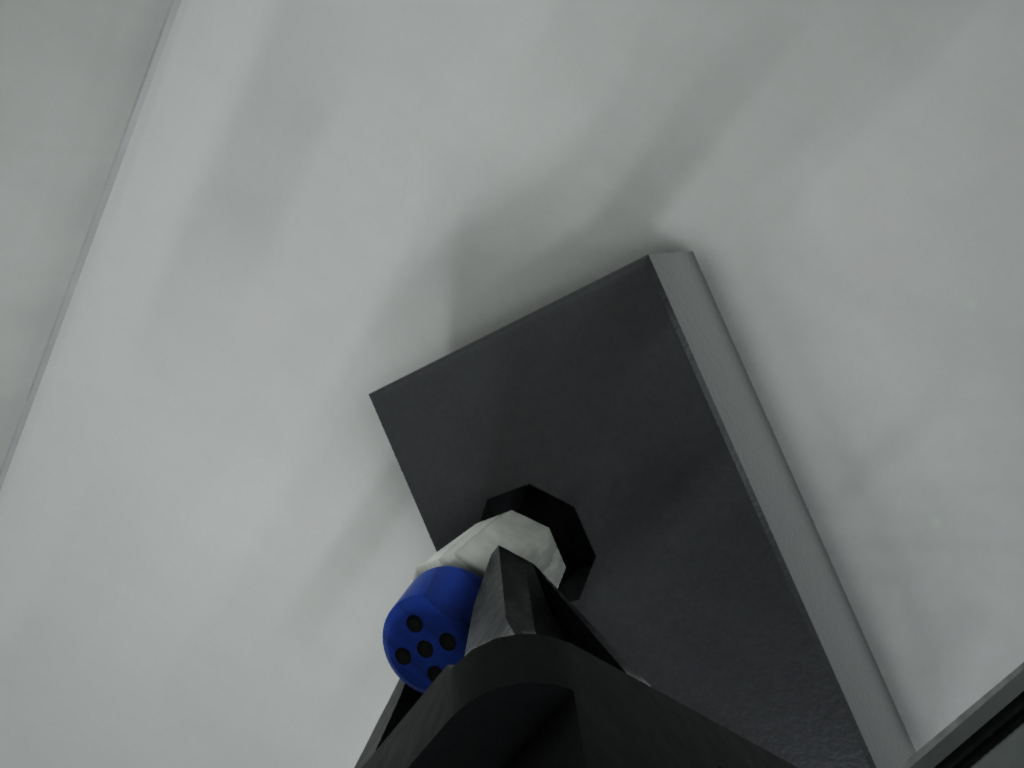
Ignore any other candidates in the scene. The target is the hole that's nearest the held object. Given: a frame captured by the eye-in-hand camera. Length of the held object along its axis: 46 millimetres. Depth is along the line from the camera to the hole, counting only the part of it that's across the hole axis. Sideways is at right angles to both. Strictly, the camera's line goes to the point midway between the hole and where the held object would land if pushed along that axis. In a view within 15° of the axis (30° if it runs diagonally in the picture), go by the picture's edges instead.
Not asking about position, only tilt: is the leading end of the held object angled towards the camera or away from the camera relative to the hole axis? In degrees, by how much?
away, 8°
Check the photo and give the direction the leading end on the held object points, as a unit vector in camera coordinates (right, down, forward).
[0.33, -0.10, 0.94]
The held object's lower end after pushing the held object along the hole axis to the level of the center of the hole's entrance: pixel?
(523, 554)
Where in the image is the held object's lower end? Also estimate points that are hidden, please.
(515, 560)
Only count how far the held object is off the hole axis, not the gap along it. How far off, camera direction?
2.8 mm too far from the camera.
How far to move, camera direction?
2.8 mm toward the camera.
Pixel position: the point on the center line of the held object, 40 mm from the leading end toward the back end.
(440, 634)
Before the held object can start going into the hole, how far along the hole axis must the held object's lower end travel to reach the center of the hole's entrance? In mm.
4.0 mm
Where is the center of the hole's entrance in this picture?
(532, 548)
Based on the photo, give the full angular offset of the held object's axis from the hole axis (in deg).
8°
